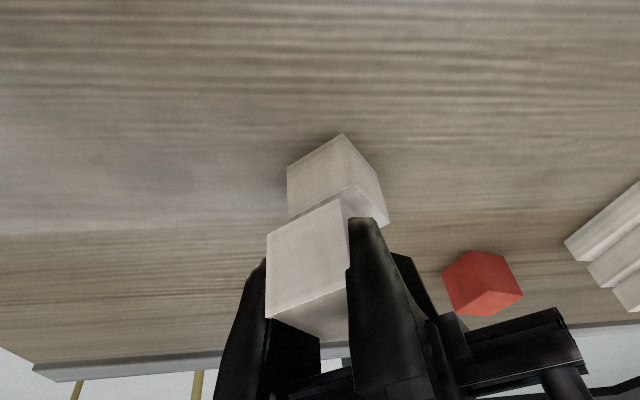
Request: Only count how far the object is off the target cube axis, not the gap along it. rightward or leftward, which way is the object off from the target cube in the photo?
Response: leftward
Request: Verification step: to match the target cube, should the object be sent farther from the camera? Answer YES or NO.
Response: YES
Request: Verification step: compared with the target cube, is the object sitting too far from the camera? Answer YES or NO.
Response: NO
